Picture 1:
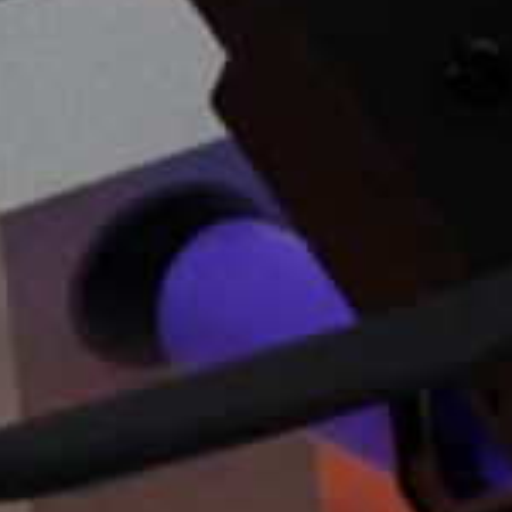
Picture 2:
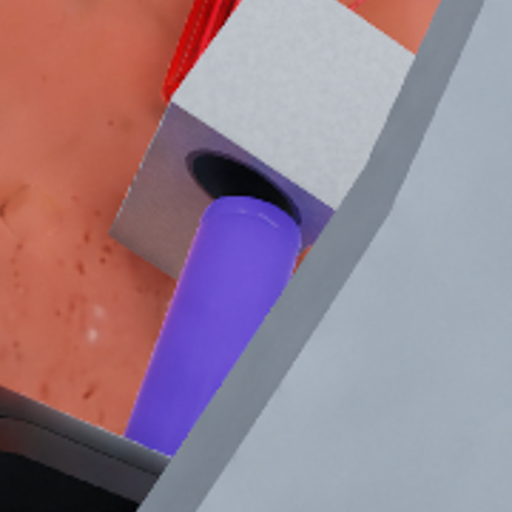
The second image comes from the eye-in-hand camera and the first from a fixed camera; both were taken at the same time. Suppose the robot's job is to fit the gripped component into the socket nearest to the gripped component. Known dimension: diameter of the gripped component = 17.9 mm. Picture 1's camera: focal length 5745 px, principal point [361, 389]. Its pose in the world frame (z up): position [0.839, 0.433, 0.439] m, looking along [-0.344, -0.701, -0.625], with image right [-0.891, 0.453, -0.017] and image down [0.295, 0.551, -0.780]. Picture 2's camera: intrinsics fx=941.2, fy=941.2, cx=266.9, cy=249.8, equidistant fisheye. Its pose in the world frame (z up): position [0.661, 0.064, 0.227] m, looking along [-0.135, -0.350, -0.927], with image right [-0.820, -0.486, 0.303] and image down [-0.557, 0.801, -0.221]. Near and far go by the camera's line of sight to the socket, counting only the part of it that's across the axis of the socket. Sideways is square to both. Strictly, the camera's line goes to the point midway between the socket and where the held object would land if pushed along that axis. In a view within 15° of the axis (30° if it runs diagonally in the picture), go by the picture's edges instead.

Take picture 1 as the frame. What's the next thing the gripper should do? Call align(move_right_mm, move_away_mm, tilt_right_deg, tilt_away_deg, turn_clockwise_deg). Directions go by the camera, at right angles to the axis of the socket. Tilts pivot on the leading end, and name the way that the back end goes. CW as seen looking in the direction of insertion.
align(-2.9, -5.1, -16, 9, 0)
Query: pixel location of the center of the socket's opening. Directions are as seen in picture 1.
[169, 275]
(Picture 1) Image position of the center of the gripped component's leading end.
[224, 299]
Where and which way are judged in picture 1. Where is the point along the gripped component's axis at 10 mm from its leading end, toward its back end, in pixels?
[279, 325]
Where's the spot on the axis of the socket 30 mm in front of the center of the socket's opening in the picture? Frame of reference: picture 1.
[298, 436]
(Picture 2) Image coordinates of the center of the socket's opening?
[242, 192]
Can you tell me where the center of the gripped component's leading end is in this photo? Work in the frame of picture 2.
[253, 224]
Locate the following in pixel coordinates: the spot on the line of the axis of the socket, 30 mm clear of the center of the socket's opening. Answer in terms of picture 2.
[151, 336]
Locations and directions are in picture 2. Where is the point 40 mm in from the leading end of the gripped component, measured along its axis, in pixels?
[187, 428]
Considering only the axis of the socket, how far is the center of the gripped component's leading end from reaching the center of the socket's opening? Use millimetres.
3 mm
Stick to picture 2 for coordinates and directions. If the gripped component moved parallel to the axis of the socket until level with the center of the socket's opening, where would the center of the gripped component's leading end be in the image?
[260, 213]
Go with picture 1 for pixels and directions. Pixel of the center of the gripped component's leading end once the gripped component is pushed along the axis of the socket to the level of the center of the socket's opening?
[213, 285]
